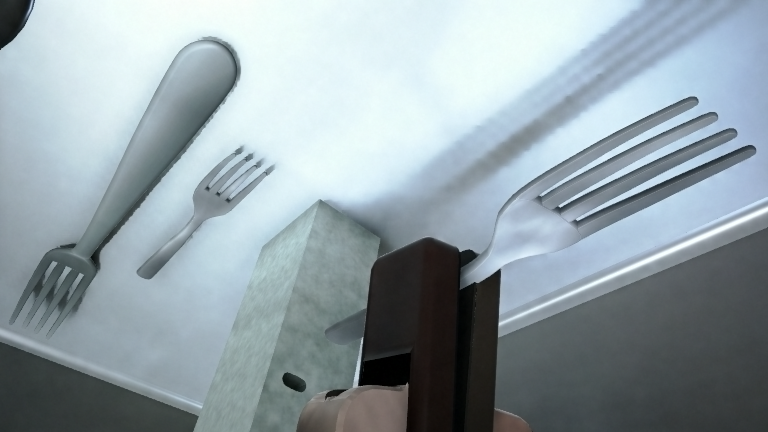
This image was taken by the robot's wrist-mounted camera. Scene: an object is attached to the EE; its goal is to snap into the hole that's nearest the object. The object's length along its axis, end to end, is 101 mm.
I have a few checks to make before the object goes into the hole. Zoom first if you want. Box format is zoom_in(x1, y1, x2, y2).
zoom_in(210, 242, 400, 432)
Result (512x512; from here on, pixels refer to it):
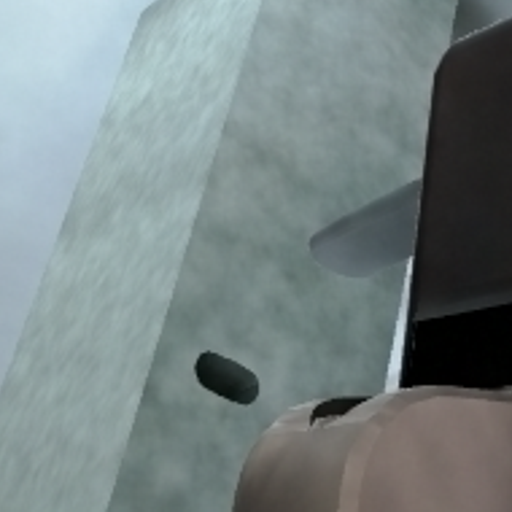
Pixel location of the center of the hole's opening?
(227, 378)
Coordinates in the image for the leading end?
(331, 260)
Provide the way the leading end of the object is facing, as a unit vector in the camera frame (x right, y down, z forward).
[-0.53, 0.40, 0.74]
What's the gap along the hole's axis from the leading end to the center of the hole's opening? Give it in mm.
22.4 mm
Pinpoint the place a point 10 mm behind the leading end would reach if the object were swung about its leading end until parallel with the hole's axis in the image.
(396, 225)
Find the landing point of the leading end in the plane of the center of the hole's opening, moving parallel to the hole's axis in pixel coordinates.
(205, 328)
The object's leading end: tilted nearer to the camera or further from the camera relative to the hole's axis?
Further
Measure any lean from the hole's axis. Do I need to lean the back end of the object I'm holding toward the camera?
No.
